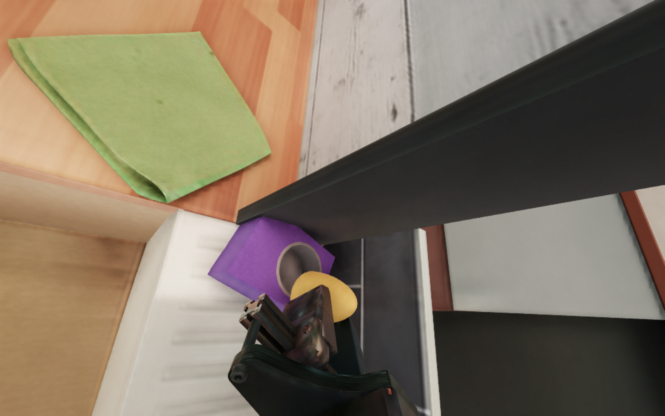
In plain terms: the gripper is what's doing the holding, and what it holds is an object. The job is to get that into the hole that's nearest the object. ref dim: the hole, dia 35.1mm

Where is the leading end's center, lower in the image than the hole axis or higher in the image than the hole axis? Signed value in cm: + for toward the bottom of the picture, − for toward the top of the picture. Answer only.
1.7
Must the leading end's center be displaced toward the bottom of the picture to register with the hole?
No
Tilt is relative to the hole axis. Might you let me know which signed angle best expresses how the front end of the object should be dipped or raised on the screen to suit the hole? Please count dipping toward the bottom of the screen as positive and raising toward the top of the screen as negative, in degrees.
+6°
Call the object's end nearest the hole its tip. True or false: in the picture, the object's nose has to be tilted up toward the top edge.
False
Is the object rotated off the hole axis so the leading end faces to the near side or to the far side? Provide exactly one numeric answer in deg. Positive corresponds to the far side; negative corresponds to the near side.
2
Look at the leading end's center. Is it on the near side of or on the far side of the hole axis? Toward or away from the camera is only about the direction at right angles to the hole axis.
Far side
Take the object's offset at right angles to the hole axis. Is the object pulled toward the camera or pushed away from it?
pushed
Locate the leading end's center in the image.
(310, 295)
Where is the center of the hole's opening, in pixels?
(300, 270)
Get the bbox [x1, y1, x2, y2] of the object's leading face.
[289, 271, 327, 320]
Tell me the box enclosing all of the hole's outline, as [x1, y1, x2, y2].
[279, 245, 319, 296]
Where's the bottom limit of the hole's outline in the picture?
(300, 296)
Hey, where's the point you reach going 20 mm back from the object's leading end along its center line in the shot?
(328, 299)
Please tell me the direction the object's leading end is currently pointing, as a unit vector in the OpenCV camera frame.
[-0.66, 0.13, 0.74]
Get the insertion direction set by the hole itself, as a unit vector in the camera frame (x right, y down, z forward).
[-0.69, 0.22, 0.69]
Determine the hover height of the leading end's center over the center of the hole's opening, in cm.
0.3
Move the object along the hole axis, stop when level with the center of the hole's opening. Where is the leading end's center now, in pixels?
(307, 295)
